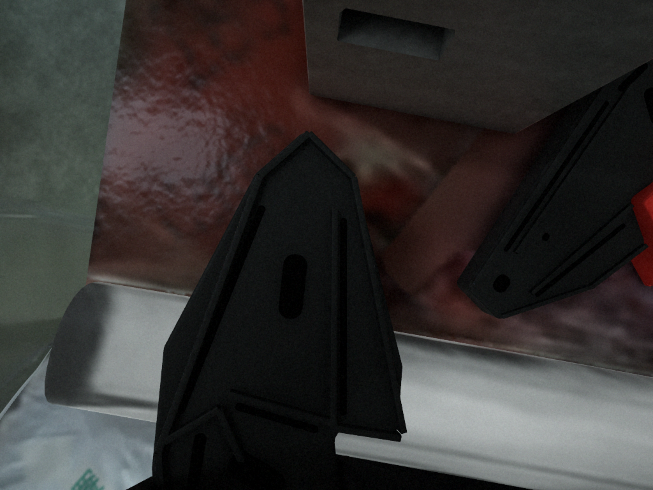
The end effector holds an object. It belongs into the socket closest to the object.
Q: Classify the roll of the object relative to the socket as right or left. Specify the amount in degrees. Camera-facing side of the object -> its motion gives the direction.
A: right, 10 deg
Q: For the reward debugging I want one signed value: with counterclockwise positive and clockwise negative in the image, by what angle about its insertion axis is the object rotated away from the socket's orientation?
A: -10°
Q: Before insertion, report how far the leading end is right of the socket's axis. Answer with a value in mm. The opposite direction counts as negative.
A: -13.6
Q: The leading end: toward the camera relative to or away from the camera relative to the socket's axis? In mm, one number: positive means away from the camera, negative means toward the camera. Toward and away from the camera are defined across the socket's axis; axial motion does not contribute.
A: -3.2
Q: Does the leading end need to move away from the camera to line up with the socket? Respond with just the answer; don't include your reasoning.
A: yes
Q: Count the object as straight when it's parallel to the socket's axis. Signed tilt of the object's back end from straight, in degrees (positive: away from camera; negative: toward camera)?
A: -4°
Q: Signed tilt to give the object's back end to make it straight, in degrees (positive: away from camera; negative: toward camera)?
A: +4°
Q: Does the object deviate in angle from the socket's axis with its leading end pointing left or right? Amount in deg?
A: left, 6 deg
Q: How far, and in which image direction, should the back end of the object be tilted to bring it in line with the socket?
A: 6° to the left
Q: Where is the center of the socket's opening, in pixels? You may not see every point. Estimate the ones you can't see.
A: x=393, y=35
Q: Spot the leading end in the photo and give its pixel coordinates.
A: x=306, y=139
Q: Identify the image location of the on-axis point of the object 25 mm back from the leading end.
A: x=295, y=264
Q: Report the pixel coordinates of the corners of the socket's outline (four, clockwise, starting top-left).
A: x=339, y=7, x=458, y=30, x=438, y=60, x=337, y=40
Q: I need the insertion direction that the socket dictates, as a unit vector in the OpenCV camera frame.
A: [0.18, -0.98, -0.01]
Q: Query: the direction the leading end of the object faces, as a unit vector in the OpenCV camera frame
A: [0.08, -1.00, 0.05]
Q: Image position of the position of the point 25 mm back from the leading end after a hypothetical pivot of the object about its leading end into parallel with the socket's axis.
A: x=283, y=262
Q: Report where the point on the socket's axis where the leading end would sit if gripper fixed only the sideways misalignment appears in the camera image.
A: x=370, y=155
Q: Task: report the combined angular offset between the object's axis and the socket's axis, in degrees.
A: 7 deg
